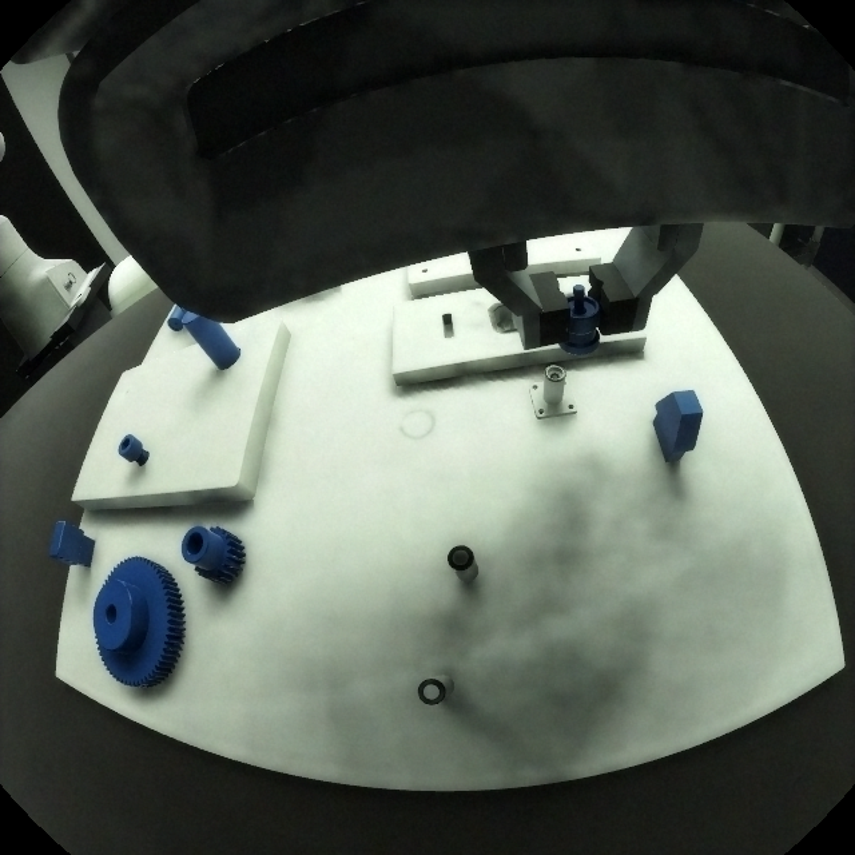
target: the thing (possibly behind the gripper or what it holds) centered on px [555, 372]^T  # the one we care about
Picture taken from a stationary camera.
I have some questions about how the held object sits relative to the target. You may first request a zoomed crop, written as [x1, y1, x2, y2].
[510, 240, 680, 410]
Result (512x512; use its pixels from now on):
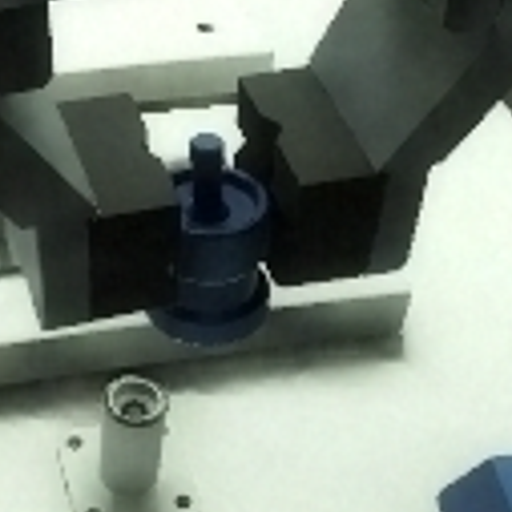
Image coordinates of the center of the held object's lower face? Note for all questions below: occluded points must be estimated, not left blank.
(205, 304)
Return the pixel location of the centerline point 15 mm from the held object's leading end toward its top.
(207, 198)
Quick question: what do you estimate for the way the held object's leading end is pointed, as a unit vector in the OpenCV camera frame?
[0.26, 0.58, 0.77]
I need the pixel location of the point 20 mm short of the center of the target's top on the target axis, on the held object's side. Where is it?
(144, 283)
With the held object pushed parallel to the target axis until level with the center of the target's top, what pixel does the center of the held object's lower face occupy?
(191, 403)
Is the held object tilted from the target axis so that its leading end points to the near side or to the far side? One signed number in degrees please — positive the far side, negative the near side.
-2
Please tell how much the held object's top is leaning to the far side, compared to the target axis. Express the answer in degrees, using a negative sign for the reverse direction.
2
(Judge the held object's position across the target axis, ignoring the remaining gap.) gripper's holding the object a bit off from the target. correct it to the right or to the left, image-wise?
to the left
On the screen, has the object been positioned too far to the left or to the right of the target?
It has been positioned too far to the right.
